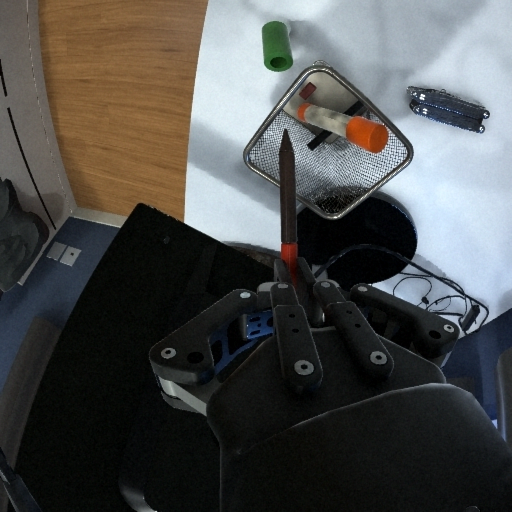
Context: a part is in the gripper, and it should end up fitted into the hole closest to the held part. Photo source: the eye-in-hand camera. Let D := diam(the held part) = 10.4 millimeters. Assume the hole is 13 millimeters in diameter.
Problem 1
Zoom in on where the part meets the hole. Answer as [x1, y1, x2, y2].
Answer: [190, 0, 370, 180]
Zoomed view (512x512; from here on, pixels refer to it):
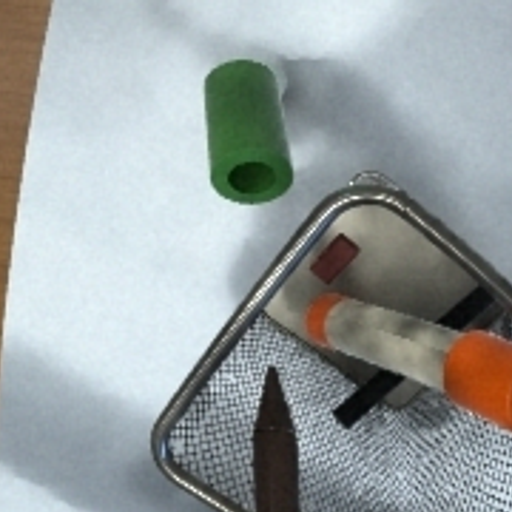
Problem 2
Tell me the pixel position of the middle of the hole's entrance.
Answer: (252, 178)
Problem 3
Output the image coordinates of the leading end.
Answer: (271, 367)
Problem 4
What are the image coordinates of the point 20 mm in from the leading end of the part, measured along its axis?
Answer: (275, 449)
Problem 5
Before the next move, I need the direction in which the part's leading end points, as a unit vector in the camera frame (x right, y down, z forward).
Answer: [-0.03, -0.99, -0.14]
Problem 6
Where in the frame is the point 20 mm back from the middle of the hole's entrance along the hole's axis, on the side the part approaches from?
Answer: (257, 229)
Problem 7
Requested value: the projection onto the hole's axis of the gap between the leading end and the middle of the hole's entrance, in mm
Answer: 63
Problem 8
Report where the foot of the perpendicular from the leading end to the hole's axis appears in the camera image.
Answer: (270, 364)
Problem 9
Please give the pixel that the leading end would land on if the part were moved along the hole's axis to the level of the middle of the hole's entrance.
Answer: (253, 181)
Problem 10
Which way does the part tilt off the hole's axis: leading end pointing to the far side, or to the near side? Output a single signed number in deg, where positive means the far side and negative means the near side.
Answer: -12
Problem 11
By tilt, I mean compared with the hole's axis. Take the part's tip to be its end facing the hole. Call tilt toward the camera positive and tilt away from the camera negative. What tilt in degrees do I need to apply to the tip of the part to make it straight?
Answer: -12°
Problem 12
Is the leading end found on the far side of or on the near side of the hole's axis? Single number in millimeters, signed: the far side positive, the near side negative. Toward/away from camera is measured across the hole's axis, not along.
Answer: 1
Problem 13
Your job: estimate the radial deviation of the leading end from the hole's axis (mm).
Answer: 1
